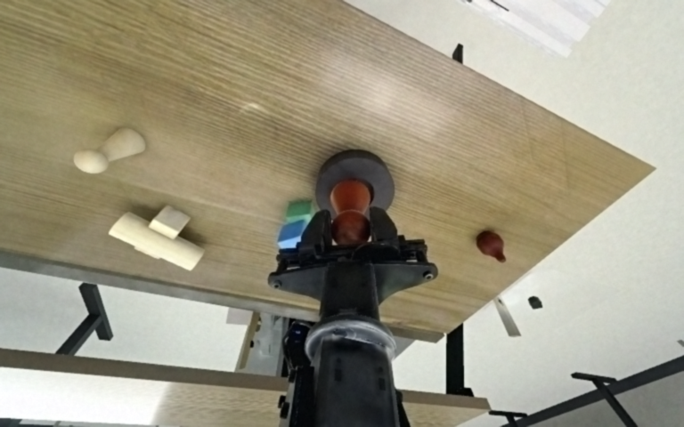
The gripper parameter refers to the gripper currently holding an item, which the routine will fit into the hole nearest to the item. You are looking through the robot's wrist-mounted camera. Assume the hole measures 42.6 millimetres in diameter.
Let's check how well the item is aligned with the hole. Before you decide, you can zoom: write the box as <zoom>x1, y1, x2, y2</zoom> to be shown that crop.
<zoom>260, 130, 430, 300</zoom>
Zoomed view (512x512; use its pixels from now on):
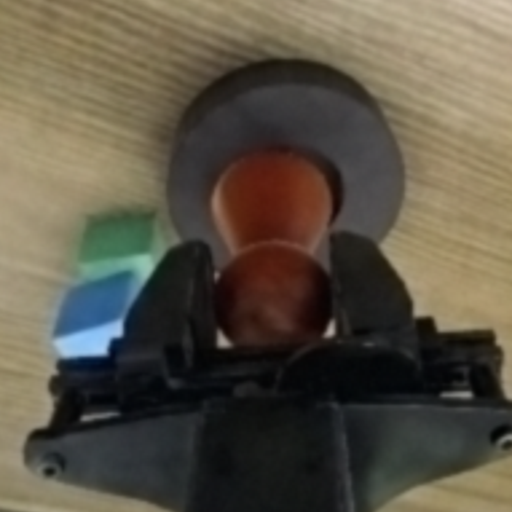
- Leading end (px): (271, 205)
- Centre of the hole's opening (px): (286, 196)
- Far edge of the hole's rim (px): (292, 243)
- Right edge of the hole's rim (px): (344, 188)
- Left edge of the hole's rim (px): (228, 205)
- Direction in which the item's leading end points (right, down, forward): [0.02, -0.51, 0.86]
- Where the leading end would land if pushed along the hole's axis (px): (268, 174)
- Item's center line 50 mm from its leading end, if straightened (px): (283, 302)
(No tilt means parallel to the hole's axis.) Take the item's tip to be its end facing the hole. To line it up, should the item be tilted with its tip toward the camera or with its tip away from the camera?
Tilt it 6° with its tip toward the camera.
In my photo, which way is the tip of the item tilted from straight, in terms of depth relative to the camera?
Away from the camera
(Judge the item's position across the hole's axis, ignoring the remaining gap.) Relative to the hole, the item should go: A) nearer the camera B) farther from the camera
B
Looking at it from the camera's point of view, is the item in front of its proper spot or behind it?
front
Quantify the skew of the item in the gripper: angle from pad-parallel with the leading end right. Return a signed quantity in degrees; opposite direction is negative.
0
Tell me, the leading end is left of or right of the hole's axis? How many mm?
Left, 5.4 mm
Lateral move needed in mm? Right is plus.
5.4 mm
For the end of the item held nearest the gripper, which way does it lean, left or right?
left
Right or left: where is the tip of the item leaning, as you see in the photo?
right
